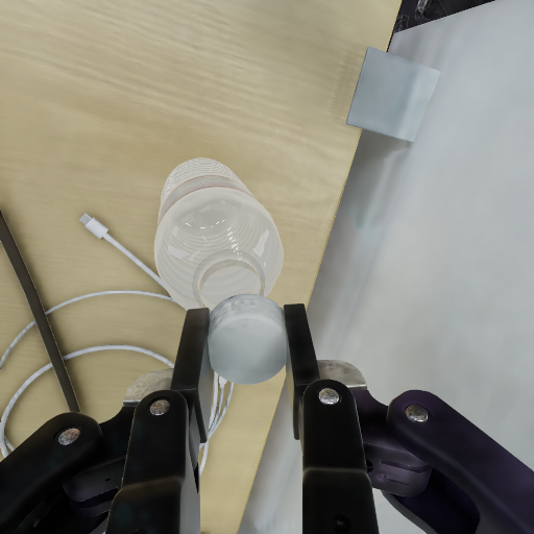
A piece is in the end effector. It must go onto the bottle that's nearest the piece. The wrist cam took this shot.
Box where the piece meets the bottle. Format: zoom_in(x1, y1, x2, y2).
zoom_in(140, 240, 300, 400)
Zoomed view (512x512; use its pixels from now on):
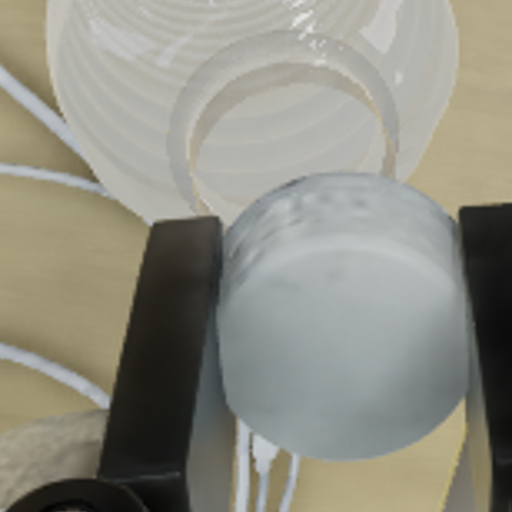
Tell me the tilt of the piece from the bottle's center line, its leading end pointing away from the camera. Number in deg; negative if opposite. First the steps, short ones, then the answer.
If it were straight, the piece would be seen about 33° from end-on
It's seen about 31° from end-on
Its back end leans 33 - 31 = 2° toward the camera, so its leading end points away from the camera
Answer: 2
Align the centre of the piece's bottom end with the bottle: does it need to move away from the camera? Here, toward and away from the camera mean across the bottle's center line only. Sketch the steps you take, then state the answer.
Leading end at [344, 291], bottle at [288, 153]
Gap along the axis ≈ 31.7 mm
Pushed straight on, it lands at [303, 164]
Its miss has a component of 15.1 px away from the camera
Scale that way ≈ 6.94 px/mm
Offset = 15.1 / 6.94 = 2.2 mm
Answer: no
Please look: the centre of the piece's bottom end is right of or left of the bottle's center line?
right
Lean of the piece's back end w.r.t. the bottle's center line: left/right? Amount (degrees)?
9° left
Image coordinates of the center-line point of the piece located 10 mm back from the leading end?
[344, 344]
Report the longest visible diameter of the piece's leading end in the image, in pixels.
270
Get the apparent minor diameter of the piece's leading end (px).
231
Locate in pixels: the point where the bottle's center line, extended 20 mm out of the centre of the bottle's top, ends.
[310, 226]
